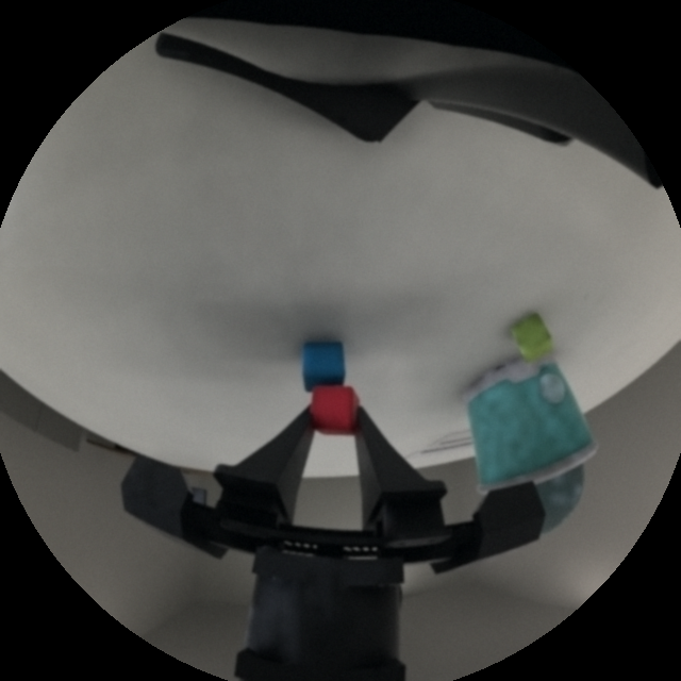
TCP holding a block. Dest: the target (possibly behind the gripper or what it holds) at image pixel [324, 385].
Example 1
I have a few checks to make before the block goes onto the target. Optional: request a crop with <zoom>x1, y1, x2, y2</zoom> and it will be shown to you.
<zoom>250, 330, 380, 460</zoom>
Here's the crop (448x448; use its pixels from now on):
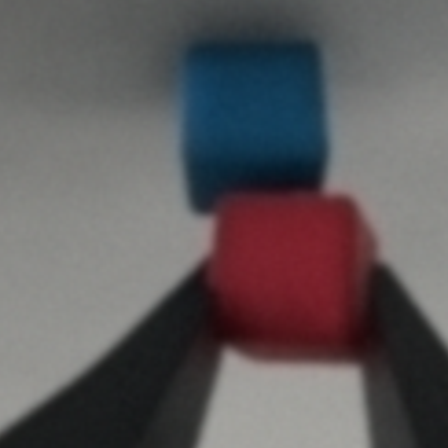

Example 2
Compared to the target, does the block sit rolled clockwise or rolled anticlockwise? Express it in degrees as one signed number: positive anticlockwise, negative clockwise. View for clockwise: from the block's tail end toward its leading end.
+17.7

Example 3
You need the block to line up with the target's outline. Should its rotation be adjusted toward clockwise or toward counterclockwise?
It should be adjusted toward clockwise.

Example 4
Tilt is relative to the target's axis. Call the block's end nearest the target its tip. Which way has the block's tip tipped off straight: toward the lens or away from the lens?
Toward the lens, by 5.2°.

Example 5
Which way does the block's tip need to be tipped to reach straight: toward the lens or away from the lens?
Away from the lens, by 5.2°.

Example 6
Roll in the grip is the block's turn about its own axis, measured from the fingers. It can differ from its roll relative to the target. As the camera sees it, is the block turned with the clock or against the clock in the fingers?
against

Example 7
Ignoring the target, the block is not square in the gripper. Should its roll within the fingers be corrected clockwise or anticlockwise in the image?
Clockwise

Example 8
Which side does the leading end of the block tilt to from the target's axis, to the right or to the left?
Right

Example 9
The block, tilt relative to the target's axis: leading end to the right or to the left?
Right

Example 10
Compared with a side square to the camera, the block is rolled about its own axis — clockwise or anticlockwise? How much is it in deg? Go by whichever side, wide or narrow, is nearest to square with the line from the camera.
Anticlockwise, 16.0°
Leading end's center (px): x=302, y=214
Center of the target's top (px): x=255, y=192
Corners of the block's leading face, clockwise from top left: x=215, y=191, x=353, y=188, x=380, y=234, x=259, y=235
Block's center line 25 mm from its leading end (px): x=291, y=349
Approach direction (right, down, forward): [-0.06, -0.81, 0.58]
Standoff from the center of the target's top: 4.8 mm
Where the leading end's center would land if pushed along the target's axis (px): x=300, y=191
